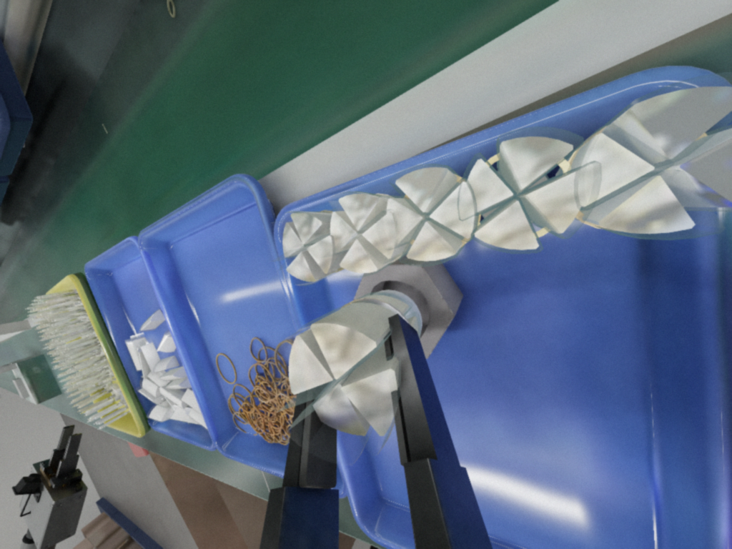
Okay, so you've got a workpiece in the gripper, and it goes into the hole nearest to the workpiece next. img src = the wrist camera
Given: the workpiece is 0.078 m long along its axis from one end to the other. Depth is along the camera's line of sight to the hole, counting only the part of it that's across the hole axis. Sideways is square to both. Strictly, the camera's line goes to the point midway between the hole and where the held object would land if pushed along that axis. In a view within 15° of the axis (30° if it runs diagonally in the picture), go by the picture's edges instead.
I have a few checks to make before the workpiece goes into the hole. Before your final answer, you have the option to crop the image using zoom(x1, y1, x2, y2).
zoom(260, 200, 540, 480)
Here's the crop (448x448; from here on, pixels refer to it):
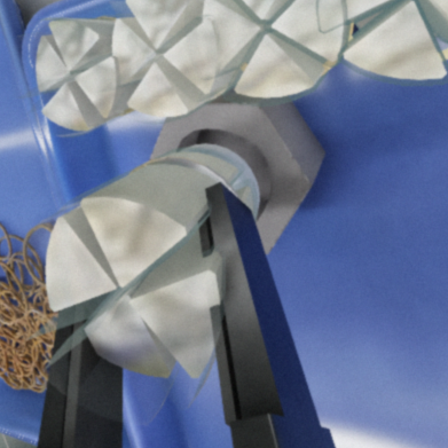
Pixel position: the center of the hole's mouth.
(218, 179)
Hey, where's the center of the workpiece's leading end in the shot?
(209, 192)
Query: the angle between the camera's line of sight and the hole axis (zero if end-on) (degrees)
31°
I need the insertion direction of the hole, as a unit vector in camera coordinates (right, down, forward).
[0.46, -0.24, 0.85]
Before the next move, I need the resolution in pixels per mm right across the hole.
2.5
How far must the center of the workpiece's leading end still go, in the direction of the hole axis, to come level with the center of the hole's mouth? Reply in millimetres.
18.2 mm
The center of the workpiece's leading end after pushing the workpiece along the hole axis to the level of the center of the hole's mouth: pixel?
(226, 174)
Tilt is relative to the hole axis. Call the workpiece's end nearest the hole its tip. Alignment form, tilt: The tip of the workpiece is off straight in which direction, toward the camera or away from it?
The tip is off straight by 10° away from the camera.
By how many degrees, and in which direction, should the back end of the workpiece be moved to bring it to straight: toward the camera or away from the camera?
10°, away from the camera
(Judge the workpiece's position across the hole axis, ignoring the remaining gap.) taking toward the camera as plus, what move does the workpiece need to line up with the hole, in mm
-3.9 mm
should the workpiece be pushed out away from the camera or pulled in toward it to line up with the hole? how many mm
pushed out away from the camera, 3.9 mm
